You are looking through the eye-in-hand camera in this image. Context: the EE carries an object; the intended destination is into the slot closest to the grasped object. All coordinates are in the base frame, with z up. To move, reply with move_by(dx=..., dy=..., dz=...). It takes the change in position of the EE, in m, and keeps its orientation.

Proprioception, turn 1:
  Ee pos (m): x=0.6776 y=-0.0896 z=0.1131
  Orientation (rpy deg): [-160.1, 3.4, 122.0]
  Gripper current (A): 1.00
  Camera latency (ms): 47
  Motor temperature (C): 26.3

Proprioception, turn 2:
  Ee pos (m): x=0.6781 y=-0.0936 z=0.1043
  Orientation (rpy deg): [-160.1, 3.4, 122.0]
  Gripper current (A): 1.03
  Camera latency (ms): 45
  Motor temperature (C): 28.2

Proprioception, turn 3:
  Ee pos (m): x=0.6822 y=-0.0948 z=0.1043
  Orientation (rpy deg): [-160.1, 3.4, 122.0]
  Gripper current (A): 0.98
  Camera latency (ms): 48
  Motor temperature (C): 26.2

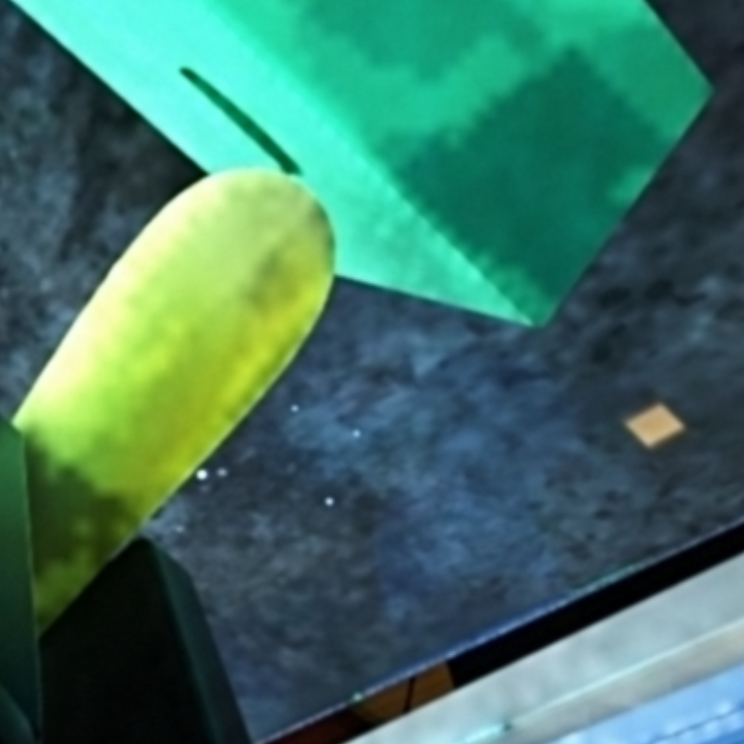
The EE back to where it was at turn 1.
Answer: move_by(dx=-0.0046, dy=0.0052, dz=0.0088)
